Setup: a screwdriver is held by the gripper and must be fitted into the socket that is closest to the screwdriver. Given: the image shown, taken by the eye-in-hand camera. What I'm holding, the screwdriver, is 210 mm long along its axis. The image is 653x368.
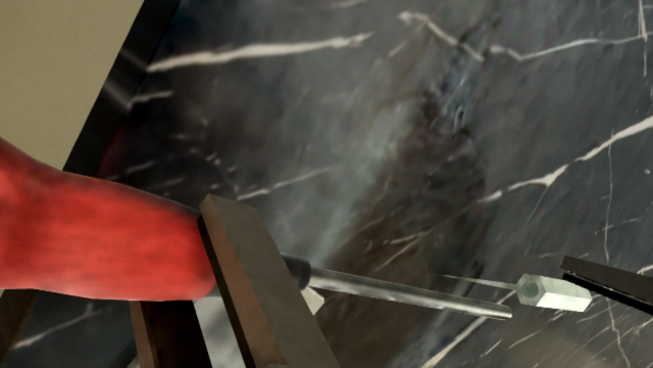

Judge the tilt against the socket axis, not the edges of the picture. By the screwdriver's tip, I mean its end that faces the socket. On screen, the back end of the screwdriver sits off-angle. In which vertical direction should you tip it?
Down

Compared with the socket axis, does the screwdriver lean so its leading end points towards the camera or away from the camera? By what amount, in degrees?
Towards, 3°

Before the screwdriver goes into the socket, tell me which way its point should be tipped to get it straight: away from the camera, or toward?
Away

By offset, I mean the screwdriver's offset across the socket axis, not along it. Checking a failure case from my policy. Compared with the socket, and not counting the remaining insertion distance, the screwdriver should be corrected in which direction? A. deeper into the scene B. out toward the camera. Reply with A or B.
B

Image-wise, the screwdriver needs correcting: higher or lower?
Higher

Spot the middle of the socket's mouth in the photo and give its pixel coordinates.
(529, 289)

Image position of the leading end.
(506, 313)

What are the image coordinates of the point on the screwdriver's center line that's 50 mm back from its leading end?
(418, 296)

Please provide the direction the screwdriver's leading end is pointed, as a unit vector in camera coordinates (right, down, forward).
[0.74, 0.24, 0.63]

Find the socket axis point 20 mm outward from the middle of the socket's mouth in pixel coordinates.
(502, 285)

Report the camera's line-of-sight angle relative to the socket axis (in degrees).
28°

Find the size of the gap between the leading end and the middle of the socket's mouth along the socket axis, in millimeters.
11 mm

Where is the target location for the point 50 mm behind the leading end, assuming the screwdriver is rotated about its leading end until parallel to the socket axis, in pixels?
(423, 304)

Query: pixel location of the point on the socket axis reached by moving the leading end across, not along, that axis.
(514, 287)

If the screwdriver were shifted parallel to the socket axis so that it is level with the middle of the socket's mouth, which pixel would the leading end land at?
(522, 314)
